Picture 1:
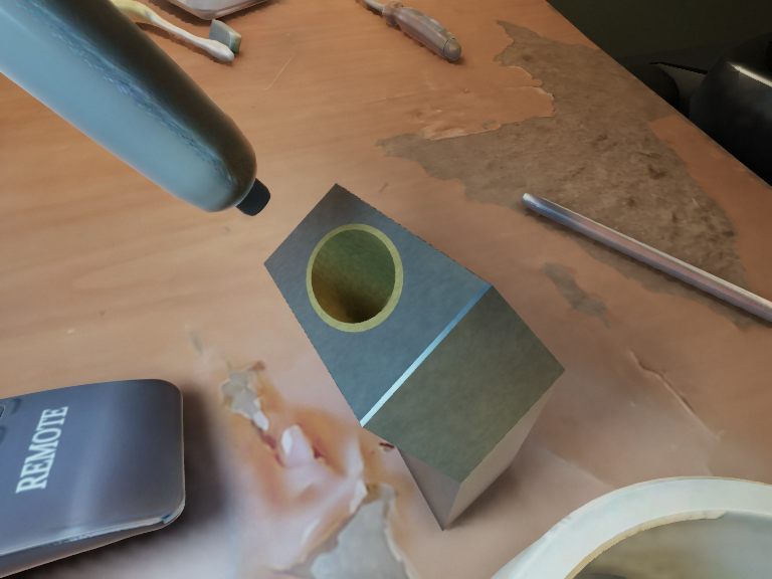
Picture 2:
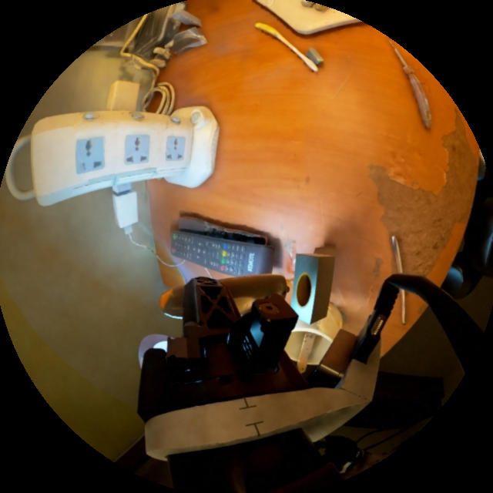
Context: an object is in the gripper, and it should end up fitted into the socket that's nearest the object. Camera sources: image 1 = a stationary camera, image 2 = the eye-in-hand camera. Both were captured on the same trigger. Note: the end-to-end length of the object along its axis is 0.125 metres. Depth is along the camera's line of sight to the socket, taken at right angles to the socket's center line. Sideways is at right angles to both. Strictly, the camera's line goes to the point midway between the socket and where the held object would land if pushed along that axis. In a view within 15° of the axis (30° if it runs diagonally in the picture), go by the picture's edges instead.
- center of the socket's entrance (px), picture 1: (349, 271)
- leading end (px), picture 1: (260, 204)
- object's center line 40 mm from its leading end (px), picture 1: (75, 49)
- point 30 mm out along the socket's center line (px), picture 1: (251, 188)
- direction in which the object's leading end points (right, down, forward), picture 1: [0.61, 0.53, 0.59]
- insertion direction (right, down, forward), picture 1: [0.60, 0.53, 0.60]
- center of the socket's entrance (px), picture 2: (303, 290)
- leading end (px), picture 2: (287, 289)
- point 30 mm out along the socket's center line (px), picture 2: (284, 295)
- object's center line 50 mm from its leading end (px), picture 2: (246, 295)
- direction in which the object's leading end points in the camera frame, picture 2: [0.86, 0.02, 0.51]
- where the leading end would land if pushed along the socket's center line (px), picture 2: (303, 286)
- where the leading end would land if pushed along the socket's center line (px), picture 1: (336, 268)
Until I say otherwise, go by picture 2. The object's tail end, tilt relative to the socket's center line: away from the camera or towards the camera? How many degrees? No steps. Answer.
0.0 degrees
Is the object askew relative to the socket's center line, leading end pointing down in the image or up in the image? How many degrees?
down, 0.4 degrees
